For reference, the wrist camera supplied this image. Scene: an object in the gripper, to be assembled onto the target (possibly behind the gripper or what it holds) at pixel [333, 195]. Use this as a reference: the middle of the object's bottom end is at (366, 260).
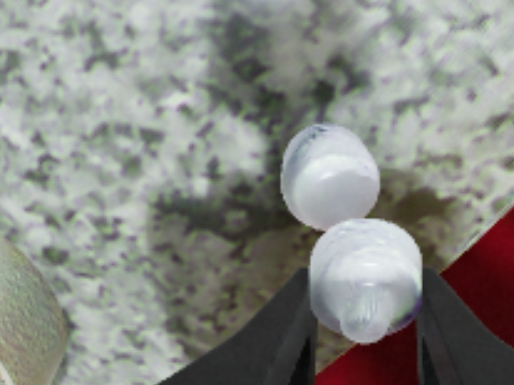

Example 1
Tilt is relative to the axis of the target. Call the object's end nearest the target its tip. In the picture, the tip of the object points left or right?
right

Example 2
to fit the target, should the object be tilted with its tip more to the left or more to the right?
left
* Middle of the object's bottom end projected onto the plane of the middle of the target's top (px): (342, 188)

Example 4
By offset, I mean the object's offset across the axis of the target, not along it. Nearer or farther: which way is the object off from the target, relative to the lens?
Nearer

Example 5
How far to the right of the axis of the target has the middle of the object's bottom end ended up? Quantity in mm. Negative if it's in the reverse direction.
3.0
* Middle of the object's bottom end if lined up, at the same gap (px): (353, 269)

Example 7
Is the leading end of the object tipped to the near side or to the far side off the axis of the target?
Near side
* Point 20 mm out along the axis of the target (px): (341, 224)
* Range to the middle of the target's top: 15.8 cm
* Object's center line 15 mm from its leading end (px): (364, 308)
